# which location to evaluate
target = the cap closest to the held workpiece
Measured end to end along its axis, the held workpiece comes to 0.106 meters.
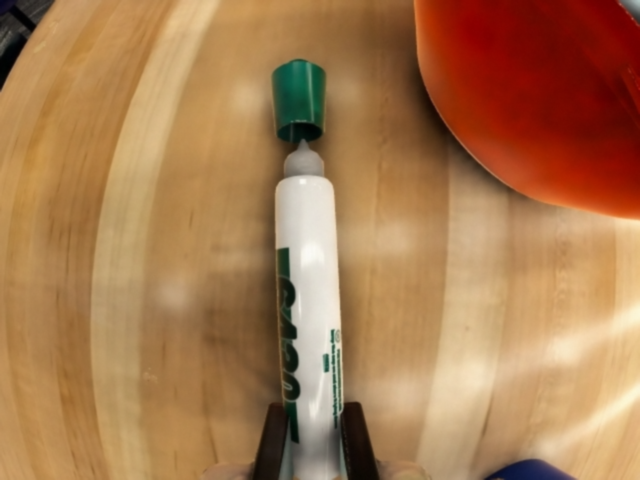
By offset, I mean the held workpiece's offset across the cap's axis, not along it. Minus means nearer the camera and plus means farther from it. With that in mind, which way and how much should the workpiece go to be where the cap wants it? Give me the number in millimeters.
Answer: -2.0 mm
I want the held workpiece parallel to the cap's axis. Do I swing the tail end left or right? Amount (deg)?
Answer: right, 0.2°
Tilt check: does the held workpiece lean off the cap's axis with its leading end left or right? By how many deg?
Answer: right, 0.2°
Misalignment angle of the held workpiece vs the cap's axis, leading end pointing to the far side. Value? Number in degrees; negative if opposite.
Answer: 1.2
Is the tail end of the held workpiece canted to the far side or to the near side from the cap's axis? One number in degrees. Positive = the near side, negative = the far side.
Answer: 1.2
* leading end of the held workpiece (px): (303, 139)
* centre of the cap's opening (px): (299, 133)
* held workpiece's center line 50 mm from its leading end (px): (308, 303)
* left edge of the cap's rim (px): (277, 134)
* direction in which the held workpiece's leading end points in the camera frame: [-0.04, -0.99, 0.13]
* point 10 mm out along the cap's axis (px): (300, 162)
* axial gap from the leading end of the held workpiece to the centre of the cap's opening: 1.3 mm
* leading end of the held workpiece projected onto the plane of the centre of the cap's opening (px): (303, 136)
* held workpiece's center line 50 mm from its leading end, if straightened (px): (309, 303)
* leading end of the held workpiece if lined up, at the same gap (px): (299, 137)
